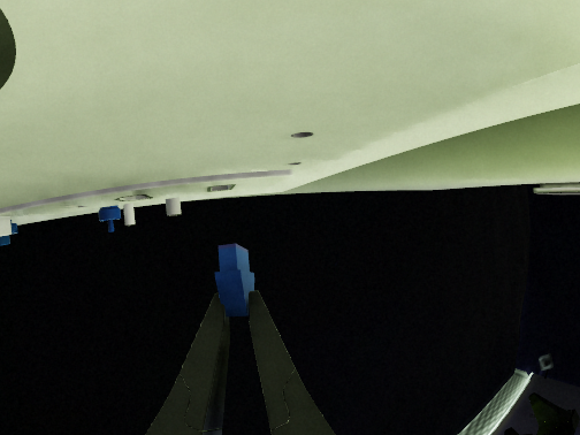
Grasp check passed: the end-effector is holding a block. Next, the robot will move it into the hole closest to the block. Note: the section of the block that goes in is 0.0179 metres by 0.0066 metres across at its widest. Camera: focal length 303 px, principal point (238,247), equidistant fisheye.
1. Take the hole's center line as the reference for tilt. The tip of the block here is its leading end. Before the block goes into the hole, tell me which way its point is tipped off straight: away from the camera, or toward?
Away
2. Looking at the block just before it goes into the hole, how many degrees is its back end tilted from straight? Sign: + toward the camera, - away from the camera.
+15°
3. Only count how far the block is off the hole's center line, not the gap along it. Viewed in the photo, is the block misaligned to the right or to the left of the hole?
Right
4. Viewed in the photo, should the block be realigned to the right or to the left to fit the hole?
Left
